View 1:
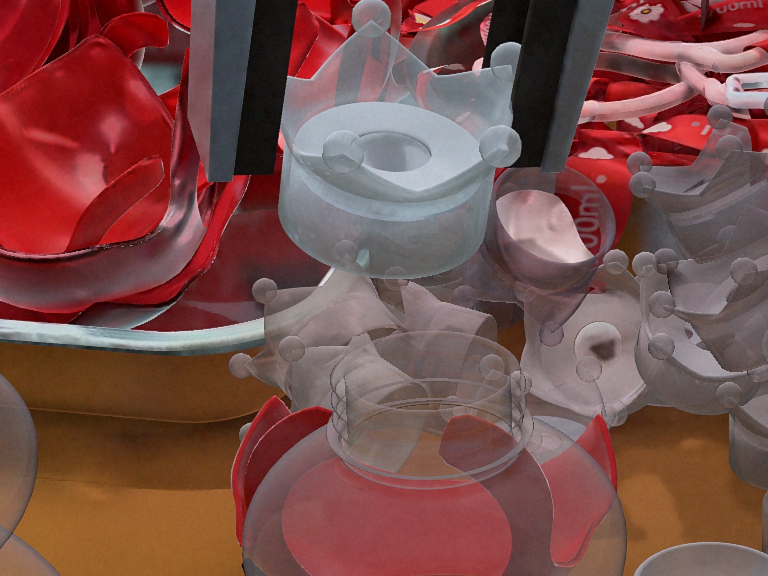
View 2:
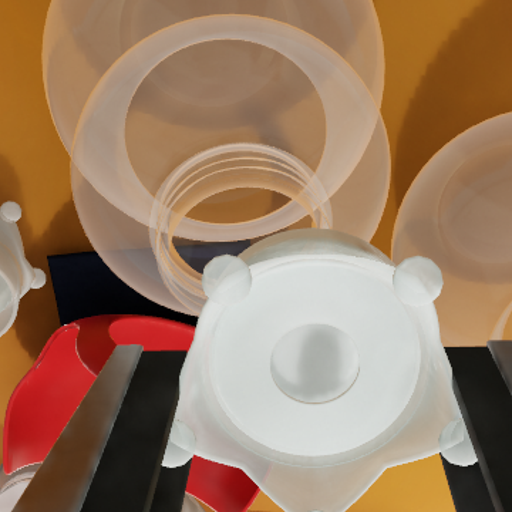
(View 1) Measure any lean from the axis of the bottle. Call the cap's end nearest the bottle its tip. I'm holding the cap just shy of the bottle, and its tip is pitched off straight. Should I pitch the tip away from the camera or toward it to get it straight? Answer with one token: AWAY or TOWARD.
TOWARD

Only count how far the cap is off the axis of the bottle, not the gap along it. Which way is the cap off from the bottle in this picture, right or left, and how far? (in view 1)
Left, 7.0 mm

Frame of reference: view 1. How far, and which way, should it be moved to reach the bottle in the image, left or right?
7.0 mm right

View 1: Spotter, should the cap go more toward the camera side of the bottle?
No

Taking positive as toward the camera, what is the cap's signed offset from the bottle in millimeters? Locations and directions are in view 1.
+7.2 mm

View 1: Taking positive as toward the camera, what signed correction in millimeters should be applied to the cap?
-7.2 mm

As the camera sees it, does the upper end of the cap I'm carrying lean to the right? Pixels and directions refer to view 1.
Yes

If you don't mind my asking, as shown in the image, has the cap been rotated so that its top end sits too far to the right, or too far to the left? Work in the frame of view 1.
Its top end sits 8° too far to the right.

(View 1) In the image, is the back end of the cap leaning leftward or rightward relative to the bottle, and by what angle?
Rightward, 8°
